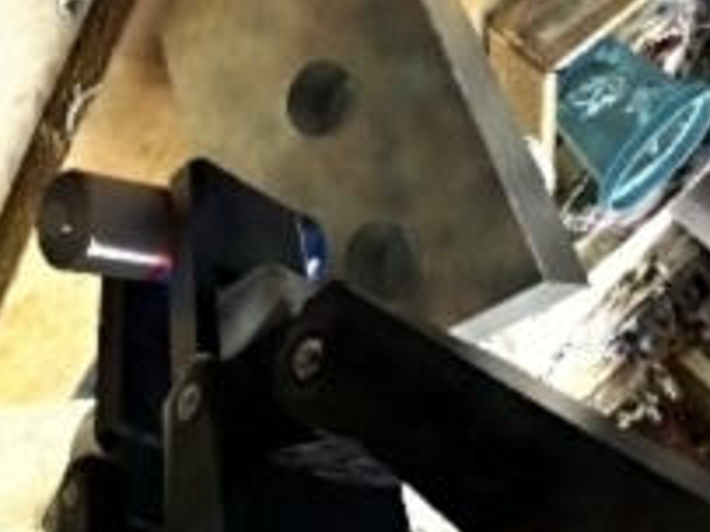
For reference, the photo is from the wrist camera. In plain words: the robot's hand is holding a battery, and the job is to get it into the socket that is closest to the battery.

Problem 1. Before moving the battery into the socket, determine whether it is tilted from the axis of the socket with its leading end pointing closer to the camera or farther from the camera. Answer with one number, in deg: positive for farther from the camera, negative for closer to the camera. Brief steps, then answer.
Leading end at [297, 253]
50 mm back along its center line: [56, 218]
If it were straight, that would be at [70, 221]
The difference has a component of 15.9 px farther from the camera
At about 4.64 px/mm, that's 15.9 / 4.64 = 3.4 mm
Its rear end leans asin(3.4 / 50) = 4° that way, so its leading end points closer to the camera
Final answer: -4
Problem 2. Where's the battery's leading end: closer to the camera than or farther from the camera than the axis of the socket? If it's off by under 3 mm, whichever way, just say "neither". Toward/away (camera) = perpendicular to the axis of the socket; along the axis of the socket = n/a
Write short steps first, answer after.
Leading end at [297, 253], socket at [379, 263]
Gap along the axis ≈ 35.4 mm
Pushed straight in, it lands at [400, 265]
Its miss has a component of 21.0 px closer to the camera
Scale that way ≈ 4.17 px/mm
Offset = 21.0 / 4.17 = 5.0 mm
Final answer: Closer
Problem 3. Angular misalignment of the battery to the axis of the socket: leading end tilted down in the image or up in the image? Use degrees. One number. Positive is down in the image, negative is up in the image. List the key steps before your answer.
Leading end at [297, 253]
50 mm back along its center line: [56, 218]
If it were straight, that would be at [70, 221]
The difference has a component of 1.3 px up in the image
At about 7.54 px/mm, that's 1.3 / 7.54 = 0.2 mm
Its rear end leans asin(0.2 / 50) = 0° that way
Final answer: 0
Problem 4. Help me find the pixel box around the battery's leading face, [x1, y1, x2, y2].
[267, 212, 329, 293]
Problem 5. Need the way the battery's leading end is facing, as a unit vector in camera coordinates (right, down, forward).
[0.61, 0.20, 0.76]
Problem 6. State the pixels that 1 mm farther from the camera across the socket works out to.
4.1
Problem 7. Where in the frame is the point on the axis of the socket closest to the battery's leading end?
[274, 250]
